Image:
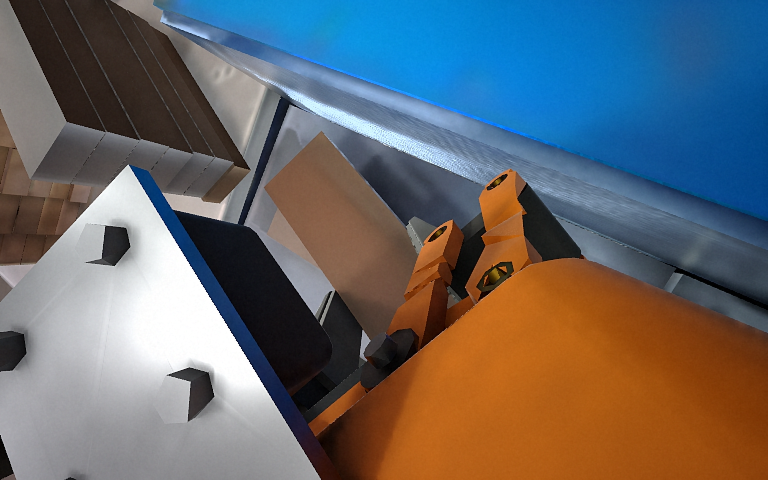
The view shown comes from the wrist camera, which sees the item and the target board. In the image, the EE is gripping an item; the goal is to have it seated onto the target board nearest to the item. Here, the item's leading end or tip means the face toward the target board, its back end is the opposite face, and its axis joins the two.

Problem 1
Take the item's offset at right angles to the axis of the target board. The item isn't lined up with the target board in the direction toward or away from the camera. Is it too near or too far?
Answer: Too near

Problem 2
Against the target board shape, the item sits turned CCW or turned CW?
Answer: CW

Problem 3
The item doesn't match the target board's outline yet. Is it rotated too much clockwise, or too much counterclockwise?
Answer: It's rotated too much clockwise.

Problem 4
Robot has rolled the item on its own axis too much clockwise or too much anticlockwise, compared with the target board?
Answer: clockwise

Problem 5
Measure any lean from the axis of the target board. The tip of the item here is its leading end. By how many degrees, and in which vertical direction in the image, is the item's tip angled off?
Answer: 9° down

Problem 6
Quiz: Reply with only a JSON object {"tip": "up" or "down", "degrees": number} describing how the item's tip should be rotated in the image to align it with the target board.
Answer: {"tip": "up", "degrees": 9}

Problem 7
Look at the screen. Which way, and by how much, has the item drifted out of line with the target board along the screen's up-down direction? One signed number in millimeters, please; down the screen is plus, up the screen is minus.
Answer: +9.3 mm

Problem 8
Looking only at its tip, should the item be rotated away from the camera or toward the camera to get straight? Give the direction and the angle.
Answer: Toward the camera, 6°

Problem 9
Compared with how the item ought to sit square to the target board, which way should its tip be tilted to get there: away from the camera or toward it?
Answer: Toward it

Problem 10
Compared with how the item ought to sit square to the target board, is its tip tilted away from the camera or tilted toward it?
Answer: Away from the camera
